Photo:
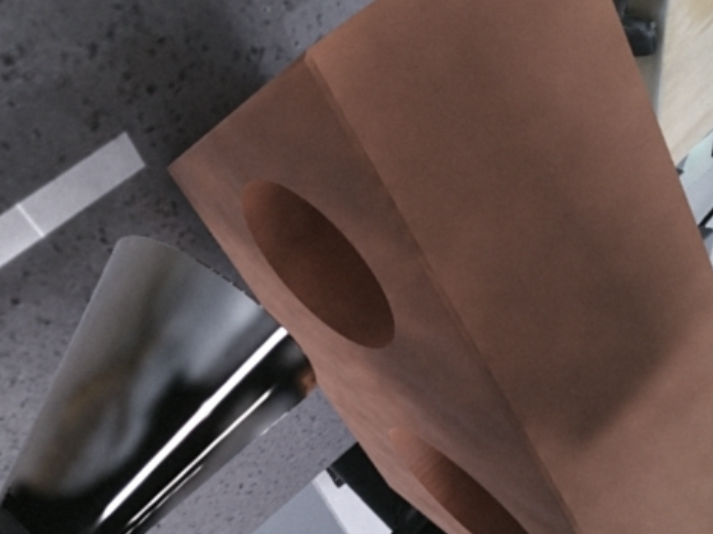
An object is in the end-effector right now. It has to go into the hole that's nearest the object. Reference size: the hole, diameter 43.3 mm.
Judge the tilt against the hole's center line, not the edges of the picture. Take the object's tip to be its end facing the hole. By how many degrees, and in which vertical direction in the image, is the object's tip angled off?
14° up
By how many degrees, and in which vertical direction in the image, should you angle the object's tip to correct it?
14° down
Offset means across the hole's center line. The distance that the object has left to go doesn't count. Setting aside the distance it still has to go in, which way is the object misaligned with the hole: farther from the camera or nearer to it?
Nearer
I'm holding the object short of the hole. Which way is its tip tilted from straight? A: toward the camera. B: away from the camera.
B
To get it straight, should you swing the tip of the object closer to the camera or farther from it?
closer
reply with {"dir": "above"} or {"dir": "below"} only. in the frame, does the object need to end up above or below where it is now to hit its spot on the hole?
{"dir": "below"}
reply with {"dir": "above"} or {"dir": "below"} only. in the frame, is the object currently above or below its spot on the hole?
{"dir": "above"}
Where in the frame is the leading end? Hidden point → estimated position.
[209, 319]
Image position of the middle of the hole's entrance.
[309, 267]
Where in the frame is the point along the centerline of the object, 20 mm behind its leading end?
[137, 415]
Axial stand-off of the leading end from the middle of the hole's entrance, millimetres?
24.4 mm
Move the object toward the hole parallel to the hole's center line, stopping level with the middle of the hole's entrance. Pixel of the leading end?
[313, 235]
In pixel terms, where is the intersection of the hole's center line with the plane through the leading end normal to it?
[218, 341]
